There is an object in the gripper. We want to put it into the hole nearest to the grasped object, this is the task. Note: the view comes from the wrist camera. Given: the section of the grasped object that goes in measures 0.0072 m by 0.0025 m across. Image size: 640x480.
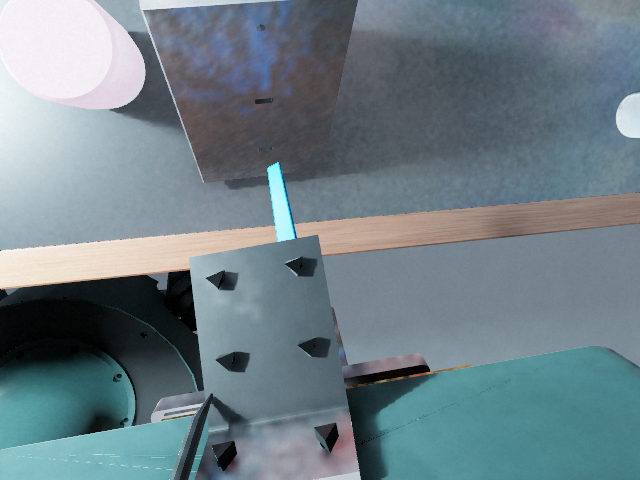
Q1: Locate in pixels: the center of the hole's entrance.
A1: x=264, y=101

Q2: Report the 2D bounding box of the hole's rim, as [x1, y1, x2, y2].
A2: [254, 97, 273, 104]

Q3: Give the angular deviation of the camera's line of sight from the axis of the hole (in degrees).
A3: 56°

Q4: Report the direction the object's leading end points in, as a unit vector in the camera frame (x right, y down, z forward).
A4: [-0.19, -0.97, 0.18]

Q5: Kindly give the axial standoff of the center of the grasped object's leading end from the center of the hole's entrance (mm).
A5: 29.7 mm

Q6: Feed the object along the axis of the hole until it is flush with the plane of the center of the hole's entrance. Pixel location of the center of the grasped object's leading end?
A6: x=264, y=105

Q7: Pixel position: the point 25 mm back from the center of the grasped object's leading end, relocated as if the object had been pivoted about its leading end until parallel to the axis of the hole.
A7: x=282, y=217

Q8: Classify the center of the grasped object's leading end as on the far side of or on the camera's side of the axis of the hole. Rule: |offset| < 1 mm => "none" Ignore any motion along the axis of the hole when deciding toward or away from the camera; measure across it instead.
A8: far side

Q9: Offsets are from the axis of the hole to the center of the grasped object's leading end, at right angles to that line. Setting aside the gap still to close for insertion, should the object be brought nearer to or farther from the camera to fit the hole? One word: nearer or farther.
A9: nearer

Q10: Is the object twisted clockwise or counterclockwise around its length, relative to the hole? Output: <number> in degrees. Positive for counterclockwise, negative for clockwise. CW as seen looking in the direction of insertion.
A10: 26

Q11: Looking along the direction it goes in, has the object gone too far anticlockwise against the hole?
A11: Yes

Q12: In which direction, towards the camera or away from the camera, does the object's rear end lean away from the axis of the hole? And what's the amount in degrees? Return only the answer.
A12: away, 6°

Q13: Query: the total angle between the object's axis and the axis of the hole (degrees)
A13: 6°
